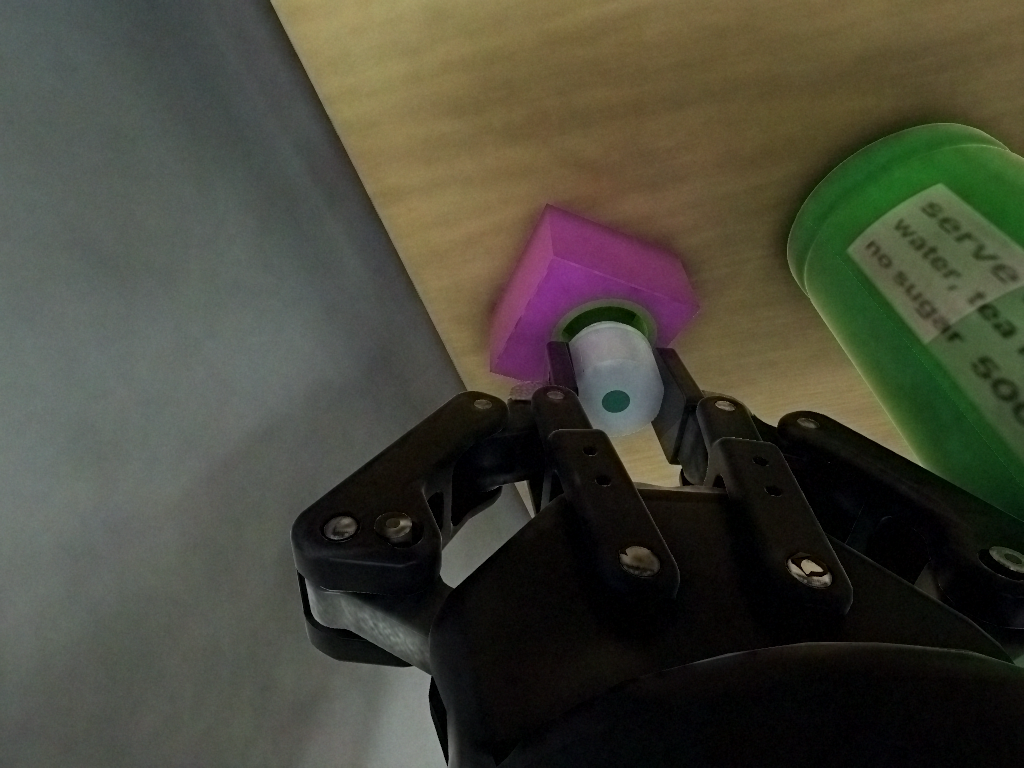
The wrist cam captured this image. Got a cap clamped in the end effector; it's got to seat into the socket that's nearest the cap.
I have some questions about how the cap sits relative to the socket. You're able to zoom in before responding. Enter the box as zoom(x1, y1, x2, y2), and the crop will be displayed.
zoom(500, 310, 690, 500)
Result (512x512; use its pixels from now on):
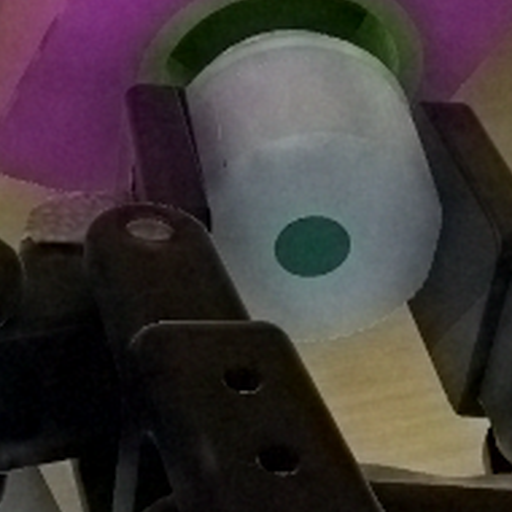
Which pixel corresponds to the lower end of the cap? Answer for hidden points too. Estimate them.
x=283, y=116
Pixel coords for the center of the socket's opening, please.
x=278, y=83
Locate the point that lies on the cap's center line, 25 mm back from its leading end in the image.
x=308, y=227
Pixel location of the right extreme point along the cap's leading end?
x=381, y=95
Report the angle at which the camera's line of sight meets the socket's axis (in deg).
43.9°
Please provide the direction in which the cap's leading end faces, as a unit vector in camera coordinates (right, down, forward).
[0.04, -0.57, 0.82]
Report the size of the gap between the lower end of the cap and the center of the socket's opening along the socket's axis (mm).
5.7 mm
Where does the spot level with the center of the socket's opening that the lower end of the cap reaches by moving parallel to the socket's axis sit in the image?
x=277, y=86
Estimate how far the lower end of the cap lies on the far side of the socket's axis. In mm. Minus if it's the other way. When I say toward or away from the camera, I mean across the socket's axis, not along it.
0.5
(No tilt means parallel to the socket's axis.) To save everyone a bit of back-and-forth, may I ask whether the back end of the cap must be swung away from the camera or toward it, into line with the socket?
Away
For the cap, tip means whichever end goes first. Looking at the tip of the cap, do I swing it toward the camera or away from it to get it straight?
Toward
